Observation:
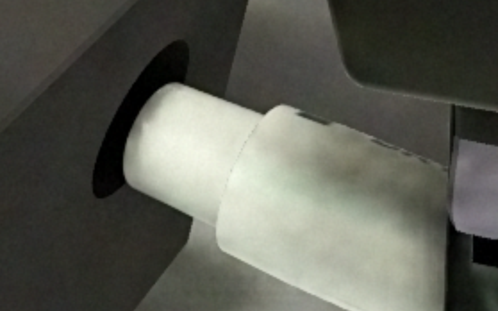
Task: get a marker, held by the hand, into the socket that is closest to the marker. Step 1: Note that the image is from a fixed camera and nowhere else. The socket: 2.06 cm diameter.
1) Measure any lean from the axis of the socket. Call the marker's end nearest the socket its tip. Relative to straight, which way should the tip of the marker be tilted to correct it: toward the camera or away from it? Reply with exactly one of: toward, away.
toward
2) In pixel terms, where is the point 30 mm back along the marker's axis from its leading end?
(381,230)
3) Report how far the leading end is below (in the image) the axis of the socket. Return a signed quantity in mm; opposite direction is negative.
1.0
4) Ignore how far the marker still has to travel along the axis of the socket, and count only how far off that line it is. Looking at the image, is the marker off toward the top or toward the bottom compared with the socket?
It's off toward the bottom of the image.
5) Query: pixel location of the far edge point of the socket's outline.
(162,130)
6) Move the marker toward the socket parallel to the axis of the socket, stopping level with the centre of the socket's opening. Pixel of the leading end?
(140,127)
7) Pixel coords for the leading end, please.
(150,132)
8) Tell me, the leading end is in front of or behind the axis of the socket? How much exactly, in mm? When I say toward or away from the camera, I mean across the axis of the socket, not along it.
behind, 1.2 mm
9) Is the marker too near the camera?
No
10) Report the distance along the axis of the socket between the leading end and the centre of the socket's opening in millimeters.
1.3 mm
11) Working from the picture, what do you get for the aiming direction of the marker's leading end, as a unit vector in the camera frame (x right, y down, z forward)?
[-0.90, -0.33, 0.28]
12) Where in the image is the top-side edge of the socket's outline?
(185,41)
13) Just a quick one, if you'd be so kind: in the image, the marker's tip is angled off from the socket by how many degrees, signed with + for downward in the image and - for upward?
+4.7°
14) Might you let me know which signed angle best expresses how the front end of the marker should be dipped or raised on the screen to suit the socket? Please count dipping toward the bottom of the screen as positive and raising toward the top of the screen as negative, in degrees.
-4.7°
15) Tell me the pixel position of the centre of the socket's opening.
(142,119)
